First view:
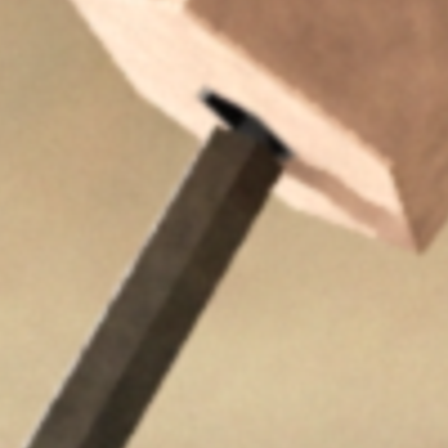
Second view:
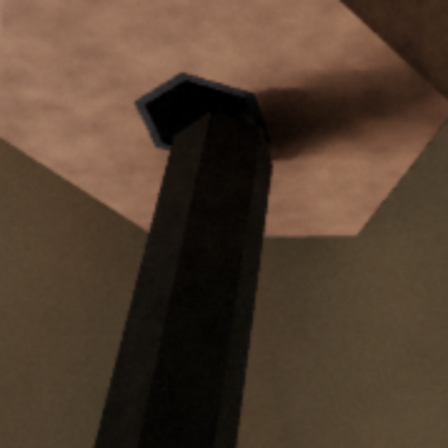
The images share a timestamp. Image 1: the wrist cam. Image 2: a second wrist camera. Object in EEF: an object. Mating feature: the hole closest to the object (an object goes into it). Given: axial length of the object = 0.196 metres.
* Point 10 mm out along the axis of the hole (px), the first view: (192, 200)
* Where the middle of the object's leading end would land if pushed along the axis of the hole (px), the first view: (255, 138)

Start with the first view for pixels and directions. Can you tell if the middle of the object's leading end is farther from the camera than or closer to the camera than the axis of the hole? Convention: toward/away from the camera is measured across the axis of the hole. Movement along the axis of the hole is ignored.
Farther
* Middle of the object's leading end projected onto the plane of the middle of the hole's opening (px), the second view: (226, 135)
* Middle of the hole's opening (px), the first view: (245, 125)

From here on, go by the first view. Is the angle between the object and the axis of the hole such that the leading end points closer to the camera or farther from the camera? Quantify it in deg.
9.2° farther
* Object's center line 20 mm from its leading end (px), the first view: (155, 305)
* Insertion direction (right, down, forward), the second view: [0.19, -0.79, 0.58]
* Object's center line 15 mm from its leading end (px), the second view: (201, 267)
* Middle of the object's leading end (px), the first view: (245, 152)

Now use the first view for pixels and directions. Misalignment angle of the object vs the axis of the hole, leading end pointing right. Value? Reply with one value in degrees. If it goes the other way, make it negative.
-4.8
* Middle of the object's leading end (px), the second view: (223, 150)
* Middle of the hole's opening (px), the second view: (202, 121)

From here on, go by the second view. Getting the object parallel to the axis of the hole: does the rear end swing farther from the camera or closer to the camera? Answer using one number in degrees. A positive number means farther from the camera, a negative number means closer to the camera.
10.4
